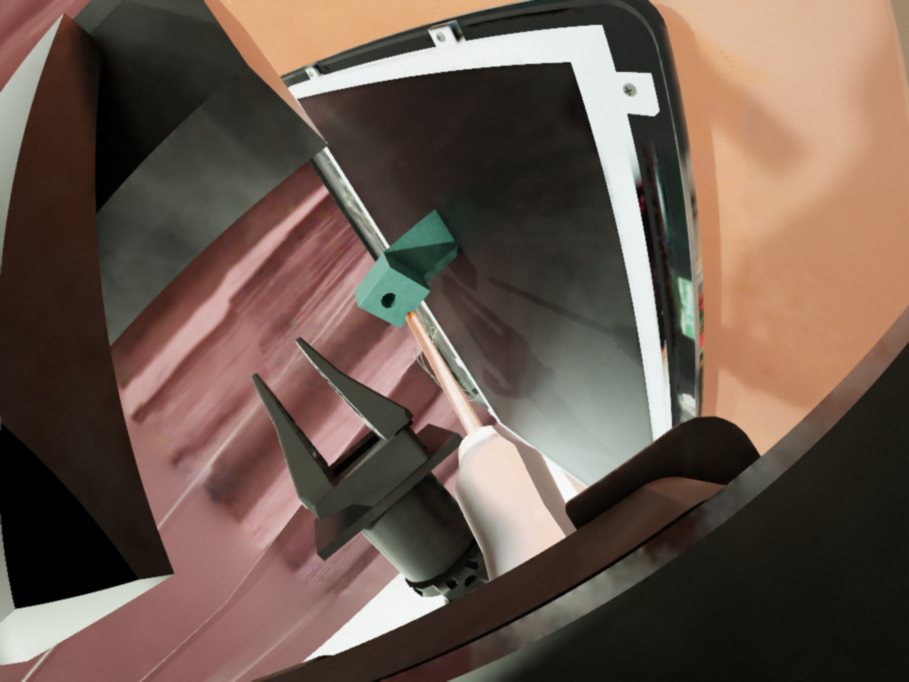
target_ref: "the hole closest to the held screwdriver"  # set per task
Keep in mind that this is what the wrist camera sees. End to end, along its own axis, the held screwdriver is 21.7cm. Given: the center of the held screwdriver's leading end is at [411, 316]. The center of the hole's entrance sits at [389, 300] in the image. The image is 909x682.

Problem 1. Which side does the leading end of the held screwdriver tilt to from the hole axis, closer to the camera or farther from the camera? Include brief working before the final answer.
If it were straight, the held screwdriver would be seen about 35° from end-on
It's seen about 28° from end-on
Its rear end leans 35 - 28 = 7° closer to the camera, so its leading end points farther from the camera
Answer: farther
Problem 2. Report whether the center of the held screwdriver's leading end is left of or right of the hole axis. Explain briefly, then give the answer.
Leading end at [411, 316], hole at [389, 300]
Gap along the axis ≈ 21.7 mm
Pushed straight in, it lands at [402, 296]
Its miss has a component of 13.4 px right
Scale that way ≈ 1.79 px/mm
Offset = 13.4 / 1.79 = 7.5 mm
Answer: right
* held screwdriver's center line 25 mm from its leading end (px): [422, 339]
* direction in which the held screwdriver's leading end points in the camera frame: [-0.29, -0.47, 0.83]
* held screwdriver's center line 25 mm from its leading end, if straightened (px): [423, 344]
